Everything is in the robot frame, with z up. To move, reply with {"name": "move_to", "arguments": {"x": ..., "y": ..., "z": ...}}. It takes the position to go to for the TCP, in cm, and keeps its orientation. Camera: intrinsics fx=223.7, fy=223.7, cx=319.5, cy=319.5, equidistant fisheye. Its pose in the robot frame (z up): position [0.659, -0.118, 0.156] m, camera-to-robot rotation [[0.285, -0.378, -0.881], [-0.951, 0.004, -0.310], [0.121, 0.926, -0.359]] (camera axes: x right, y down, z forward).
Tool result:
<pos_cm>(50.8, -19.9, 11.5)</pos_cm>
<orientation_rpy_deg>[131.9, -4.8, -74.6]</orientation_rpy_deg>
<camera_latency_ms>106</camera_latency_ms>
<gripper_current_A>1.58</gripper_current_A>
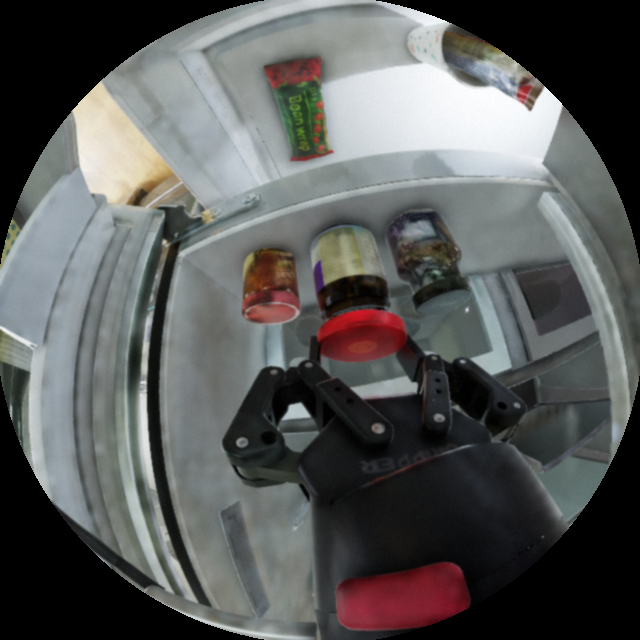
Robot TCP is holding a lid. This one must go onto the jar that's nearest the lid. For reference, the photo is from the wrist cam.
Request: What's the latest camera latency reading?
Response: 106 ms
